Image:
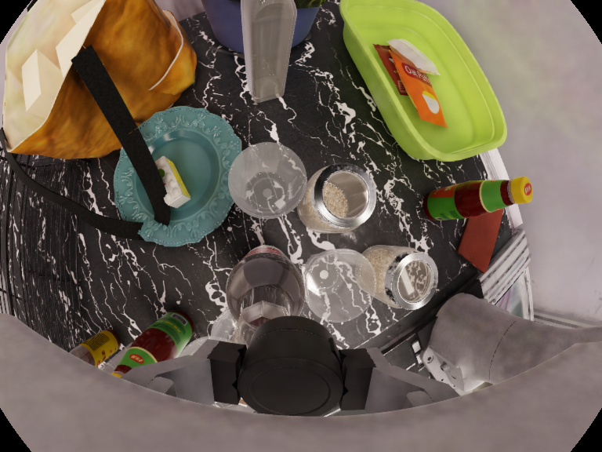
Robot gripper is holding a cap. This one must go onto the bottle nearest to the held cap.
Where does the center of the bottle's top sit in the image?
[265, 345]
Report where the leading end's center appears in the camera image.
[292, 349]
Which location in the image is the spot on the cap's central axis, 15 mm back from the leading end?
[290, 376]
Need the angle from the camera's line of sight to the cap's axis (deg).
40 degrees
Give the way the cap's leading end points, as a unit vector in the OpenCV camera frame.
[0.01, -0.19, 0.98]
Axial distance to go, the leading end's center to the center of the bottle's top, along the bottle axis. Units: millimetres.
7.1 mm
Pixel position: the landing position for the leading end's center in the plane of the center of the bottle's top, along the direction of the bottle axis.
[290, 342]
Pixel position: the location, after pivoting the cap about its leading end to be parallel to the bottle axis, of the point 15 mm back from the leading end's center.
[297, 369]
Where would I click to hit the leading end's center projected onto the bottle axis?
[265, 353]
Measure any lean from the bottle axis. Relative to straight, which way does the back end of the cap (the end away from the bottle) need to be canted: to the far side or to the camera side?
Camera side
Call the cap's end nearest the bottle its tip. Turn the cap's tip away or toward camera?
away
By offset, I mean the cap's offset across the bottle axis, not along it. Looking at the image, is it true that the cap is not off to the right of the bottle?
No
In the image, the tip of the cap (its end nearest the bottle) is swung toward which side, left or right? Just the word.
right
